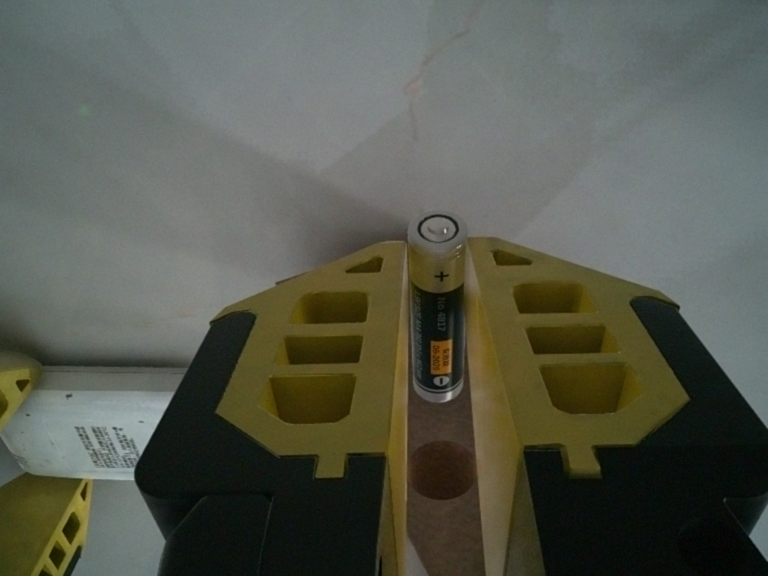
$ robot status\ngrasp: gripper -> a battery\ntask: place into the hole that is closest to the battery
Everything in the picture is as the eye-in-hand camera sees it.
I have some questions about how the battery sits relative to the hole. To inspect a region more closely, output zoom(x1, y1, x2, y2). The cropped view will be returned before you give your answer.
zoom(280, 156, 700, 576)
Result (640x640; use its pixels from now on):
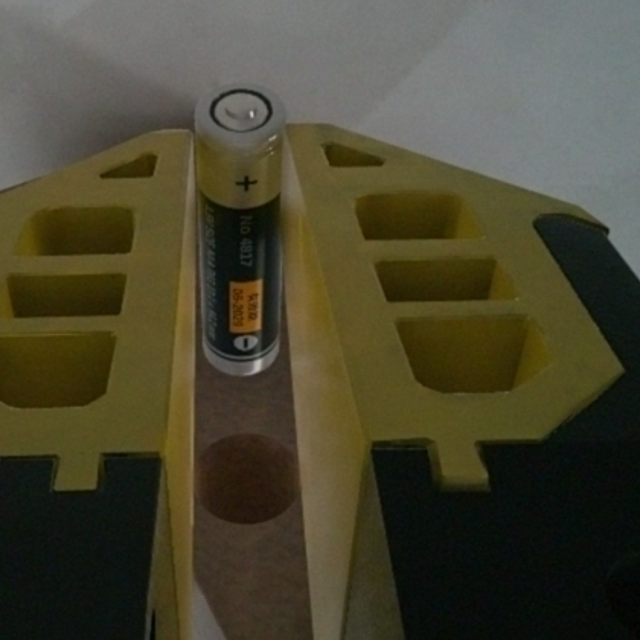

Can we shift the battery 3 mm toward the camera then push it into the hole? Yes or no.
No. Tilt the battery's tail end 5° away from the camera, pivoting on its leading end. Then make that move, and guide it straight in.

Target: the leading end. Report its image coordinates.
(241, 347)

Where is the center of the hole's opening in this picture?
(246, 477)

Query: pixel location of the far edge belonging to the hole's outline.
(244, 433)

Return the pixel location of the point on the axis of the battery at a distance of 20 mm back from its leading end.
(241, 250)

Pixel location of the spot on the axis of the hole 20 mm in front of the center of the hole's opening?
(242, 390)

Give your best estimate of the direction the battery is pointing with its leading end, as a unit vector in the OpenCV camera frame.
[0.05, 0.68, 0.73]

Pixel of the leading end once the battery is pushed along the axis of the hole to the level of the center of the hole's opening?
(246, 459)

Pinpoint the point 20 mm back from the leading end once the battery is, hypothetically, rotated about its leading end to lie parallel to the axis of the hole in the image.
(235, 241)
